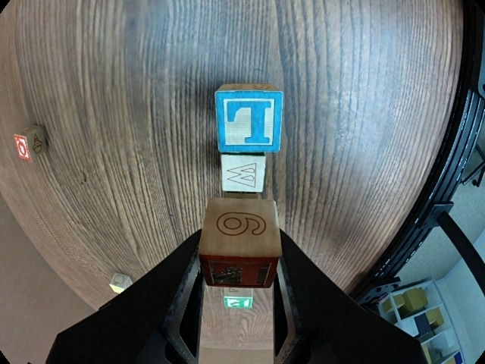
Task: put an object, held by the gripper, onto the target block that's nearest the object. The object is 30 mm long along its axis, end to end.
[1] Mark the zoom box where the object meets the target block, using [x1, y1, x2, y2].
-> [140, 90, 370, 320]
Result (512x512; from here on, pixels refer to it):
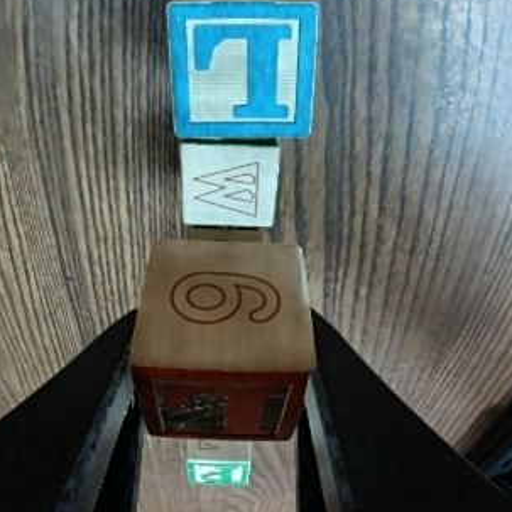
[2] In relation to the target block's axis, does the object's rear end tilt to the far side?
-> yes
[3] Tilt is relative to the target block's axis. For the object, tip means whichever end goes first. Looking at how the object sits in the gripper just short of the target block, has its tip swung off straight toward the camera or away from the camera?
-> Its tip has swung 5° toward the camera.
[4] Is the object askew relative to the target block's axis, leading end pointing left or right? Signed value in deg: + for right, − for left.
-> 0
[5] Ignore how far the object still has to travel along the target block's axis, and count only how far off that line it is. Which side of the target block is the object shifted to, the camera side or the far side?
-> The camera side, 4 mm.
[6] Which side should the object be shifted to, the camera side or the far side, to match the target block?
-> The far side, 4 mm.
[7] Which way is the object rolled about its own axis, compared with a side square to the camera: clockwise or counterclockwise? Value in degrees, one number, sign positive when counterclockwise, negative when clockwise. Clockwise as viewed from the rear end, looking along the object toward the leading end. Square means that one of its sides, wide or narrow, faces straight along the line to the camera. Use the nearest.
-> 0
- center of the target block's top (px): [228, 188]
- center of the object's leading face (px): [225, 288]
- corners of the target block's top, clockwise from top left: [179, 143], [281, 146], [273, 228], [182, 225]
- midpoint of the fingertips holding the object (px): [223, 344]
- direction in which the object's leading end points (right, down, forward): [0.02, -0.62, 0.78]
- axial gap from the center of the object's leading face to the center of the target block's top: 48 mm
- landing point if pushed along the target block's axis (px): [229, 177]
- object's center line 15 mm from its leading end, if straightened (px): [222, 341]
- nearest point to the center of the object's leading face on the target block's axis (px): [223, 300]
